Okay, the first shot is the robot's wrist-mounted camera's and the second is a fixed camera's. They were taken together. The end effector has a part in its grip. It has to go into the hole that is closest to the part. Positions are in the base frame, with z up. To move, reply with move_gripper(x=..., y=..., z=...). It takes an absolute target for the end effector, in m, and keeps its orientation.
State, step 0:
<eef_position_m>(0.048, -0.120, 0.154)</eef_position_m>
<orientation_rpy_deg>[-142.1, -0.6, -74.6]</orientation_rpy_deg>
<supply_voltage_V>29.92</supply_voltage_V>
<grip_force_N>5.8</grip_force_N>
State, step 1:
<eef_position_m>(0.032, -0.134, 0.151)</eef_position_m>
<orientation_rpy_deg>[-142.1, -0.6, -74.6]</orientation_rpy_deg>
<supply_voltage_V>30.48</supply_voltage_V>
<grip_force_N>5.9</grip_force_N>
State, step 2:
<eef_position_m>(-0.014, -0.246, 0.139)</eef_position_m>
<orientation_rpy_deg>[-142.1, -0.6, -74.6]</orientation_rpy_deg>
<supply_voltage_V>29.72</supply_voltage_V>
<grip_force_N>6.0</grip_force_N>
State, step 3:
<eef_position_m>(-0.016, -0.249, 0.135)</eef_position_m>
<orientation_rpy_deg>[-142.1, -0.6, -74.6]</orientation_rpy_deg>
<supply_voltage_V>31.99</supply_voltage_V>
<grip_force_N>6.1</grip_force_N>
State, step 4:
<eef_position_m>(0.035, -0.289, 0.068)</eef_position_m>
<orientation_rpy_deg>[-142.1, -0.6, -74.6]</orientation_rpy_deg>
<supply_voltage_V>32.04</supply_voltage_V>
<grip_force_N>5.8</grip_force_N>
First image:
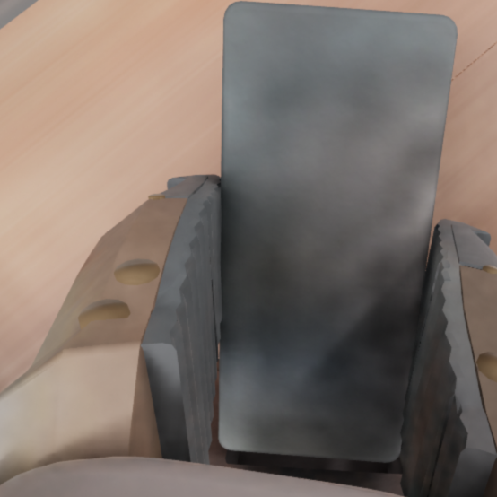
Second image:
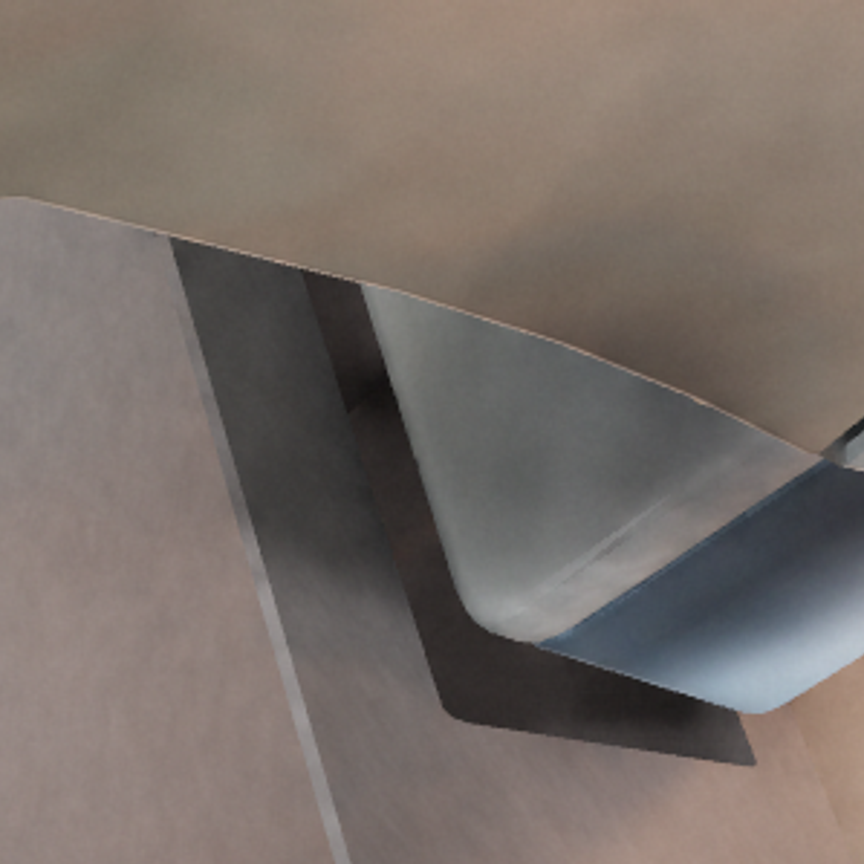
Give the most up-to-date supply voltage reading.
32.04 V
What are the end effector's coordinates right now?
(0.035, -0.289, 0.068)
